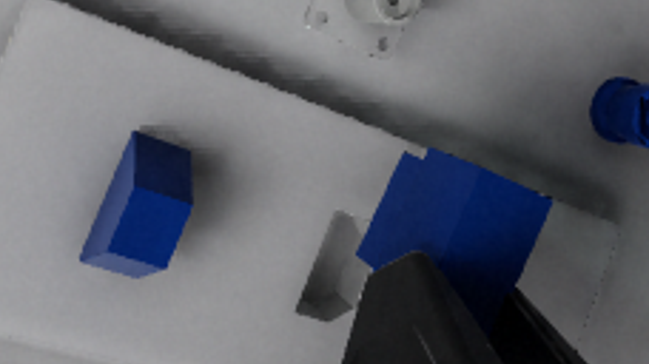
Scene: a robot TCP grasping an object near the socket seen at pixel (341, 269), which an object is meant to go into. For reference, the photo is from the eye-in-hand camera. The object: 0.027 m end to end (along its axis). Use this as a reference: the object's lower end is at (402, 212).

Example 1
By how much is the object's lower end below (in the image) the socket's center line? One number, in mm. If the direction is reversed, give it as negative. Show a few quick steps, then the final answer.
Leading end at (402, 212), socket at (341, 269)
Gap along the axis ≈ 22.1 mm
Pushed straight in, it lands at (353, 184)
Its miss has a component of 82.8 px toward the top of the picture
Scale that way ≈ 5.67 px/mm
Offset = 82.8 / 5.67 = 14.6 mm
Answer: -14.6
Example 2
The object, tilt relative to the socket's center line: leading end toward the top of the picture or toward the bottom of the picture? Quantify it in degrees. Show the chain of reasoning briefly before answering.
Leading end at (402, 212)
20 mm back along its center line: (461, 246)
If it were straight, that would be at (461, 245)
The difference has a component of 1.2 px toward the bottom of the picture
At about 7.4 px/mm, that's 1.2 / 7.4 = 0.2 mm
Its back end leans asin(0.2 / 20) = 1° that way, so its leading end points toward the top of the picture
Answer: Up, 1°
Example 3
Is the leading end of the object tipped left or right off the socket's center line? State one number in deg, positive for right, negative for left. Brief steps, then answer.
Leading end at (402, 212)
20 mm back along its center line: (461, 246)
If it were straight, that would be at (461, 245)
The difference has a component of 0.1 px left
At about 6.87 px/mm, that's 0.1 / 6.87 = 0.0 mm
Its back end leans asin(0.0 / 20) = 0° that way
Answer: 0
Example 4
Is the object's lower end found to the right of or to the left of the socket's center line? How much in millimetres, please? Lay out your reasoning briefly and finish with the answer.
Leading end at (402, 212), socket at (341, 269)
Gap along the axis ≈ 22.1 mm
Pushed straight in, it lands at (353, 184)
Its miss has a component of 12.5 px right
Scale that way ≈ 5.55 px/mm
Offset = 12.5 / 5.55 = 2.3 mm
Answer: Right, 2.3 mm
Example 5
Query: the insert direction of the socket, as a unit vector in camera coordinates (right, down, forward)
[-0.43, -0.10, 0.90]
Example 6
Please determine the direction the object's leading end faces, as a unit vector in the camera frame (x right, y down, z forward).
[-0.43, -0.11, 0.90]
